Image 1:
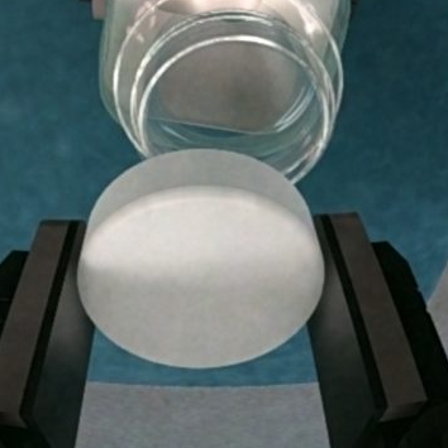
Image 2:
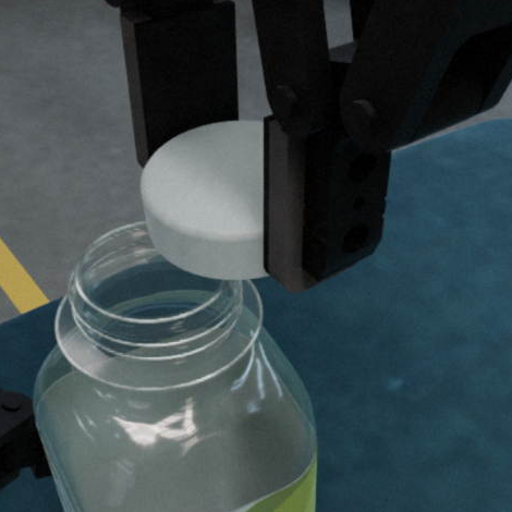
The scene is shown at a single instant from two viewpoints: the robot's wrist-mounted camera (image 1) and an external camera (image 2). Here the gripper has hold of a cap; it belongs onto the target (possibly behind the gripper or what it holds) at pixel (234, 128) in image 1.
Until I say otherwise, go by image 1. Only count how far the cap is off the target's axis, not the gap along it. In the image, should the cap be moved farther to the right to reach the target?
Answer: Yes

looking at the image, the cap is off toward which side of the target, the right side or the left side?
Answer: the left side

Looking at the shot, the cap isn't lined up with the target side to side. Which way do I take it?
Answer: Right

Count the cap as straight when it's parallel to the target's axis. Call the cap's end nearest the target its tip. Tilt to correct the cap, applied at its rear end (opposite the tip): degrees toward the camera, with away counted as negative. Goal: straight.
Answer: -4°

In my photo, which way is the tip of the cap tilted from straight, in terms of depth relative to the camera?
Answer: Away from the camera

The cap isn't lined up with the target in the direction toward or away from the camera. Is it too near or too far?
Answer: Too far

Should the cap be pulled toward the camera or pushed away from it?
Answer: pulled

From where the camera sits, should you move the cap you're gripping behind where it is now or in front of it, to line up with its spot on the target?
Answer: In front
